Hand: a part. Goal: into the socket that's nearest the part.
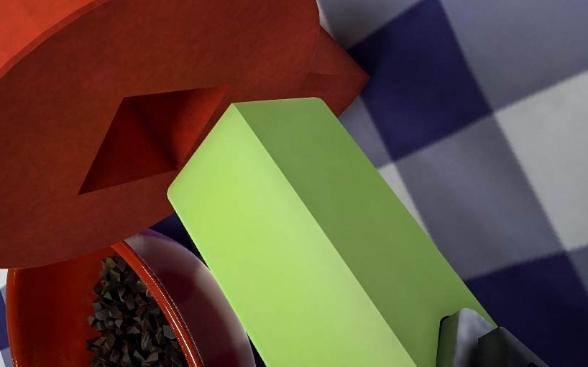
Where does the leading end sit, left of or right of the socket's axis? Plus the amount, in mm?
16.7 mm right

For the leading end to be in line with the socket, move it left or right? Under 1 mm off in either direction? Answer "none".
left

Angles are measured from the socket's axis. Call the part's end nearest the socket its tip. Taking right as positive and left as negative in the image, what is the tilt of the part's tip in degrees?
3.7°

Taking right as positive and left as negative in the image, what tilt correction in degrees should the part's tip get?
-3.7°

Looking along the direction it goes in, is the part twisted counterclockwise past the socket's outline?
No.
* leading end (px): (240, 138)
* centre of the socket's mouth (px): (154, 139)
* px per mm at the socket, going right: 4.2
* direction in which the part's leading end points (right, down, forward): [-0.52, -0.76, 0.38]
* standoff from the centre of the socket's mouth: 11.9 mm
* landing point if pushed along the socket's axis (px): (213, 104)
